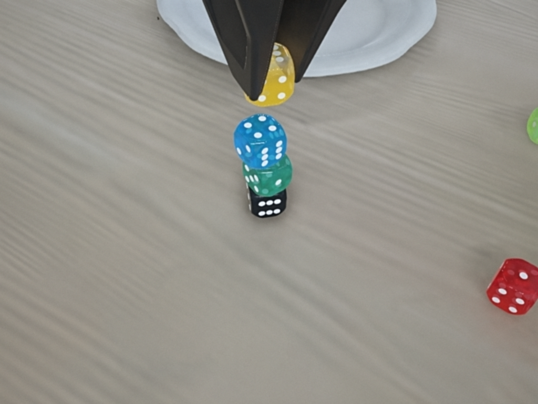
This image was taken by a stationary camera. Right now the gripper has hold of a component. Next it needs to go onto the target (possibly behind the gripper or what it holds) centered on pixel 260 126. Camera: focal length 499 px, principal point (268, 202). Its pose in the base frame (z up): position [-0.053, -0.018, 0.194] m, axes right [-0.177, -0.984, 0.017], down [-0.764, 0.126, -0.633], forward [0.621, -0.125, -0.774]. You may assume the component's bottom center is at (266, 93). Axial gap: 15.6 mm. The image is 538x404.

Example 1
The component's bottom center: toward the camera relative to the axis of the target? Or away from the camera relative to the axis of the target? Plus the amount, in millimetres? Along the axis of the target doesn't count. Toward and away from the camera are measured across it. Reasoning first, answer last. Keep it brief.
Bottom at (266, 93), target at (260, 126)
Gap along the axis ≈ 15.6 mm
Pushed straight on, it lands at (265, 130)
Its miss has a component of 3.8 px toward the camera
Scale that way ≈ 2.03 px/mm
Offset = 3.8 / 2.03 = 1.9 mm
Answer: toward, 1.9 mm
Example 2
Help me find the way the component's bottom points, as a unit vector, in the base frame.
[0.01, 0.01, -1.00]
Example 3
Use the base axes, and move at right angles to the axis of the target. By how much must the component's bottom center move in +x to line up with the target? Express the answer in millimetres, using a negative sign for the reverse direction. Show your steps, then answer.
Move right ≈ -1.8 mm, along [-0.18, -0.98, 0.00]
Move away from the camera ≈ 1.9 mm, along [0.98, -0.18, 0.00]
x: -1.8 × -0.18 + 1.9 × 0.98 = 2.2 mm
Answer: 2.2
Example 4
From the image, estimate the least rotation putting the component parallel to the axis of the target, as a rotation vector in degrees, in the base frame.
[0, 0, 0]
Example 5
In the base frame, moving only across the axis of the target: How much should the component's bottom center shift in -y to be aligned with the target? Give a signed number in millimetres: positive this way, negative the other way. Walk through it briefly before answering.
Move right ≈ -1.8 mm, along [-0.18, -0.98, 0.00]
Move away from the camera ≈ 1.9 mm, along [0.98, -0.18, 0.00]
y: -1.8 × -0.98 + 1.9 × -0.18 = 1.4 mm
Answer: -1.4
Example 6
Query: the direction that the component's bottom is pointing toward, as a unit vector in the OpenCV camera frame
[-0.03, 0.63, 0.78]
